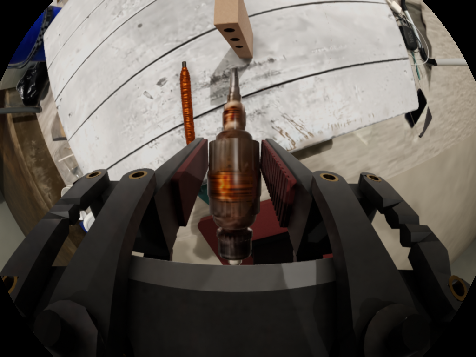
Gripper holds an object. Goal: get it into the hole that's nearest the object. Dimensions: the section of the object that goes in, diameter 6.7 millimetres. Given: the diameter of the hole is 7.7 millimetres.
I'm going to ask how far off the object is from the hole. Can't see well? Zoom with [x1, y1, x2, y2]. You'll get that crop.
[210, 10, 310, 110]
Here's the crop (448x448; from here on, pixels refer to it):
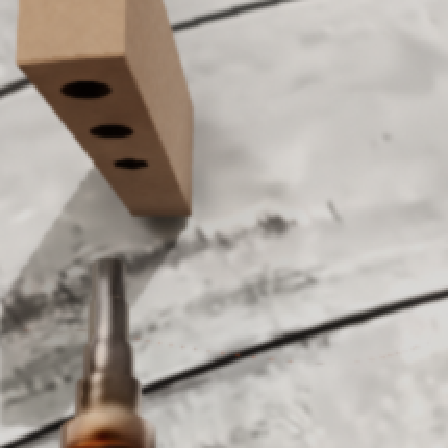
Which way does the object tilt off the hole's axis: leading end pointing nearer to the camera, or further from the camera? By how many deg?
further, 24°
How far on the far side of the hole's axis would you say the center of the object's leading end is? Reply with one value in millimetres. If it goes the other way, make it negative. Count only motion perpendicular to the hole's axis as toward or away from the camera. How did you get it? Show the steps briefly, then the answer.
Leading end at (108, 263), hole at (111, 131)
Gap along the axis ≈ 26.1 mm
Pushed straight in, it lands at (111, 126)
Its miss has a component of 4.7 px nearer to the camera
Scale that way ≈ 1.82 px/mm
Offset = 4.7 / 1.82 = 2.6 mm
Answer: -2.6
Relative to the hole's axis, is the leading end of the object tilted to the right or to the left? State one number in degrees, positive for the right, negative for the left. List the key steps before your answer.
Leading end at (108, 263)
30 mm back along its center line: (108, 417)
If it were straight, that would be at (105, 431)
The difference has a component of 2.1 px to the right
At about 6.09 px/mm, that's 2.1 / 6.09 = 0.3 mm
Its rear end leans asin(0.3 / 30) = 1° that way, so its leading end points to the left
Answer: -1
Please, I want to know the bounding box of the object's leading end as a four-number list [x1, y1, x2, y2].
[91, 254, 125, 272]
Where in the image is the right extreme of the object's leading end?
(125, 263)
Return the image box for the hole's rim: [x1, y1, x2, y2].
[89, 124, 133, 138]
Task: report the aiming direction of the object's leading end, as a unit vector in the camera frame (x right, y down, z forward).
[0.00, -1.00, -0.01]
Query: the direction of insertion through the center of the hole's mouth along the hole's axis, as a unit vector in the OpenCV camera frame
[0.02, -0.91, -0.42]
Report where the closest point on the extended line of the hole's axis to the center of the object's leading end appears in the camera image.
(108, 266)
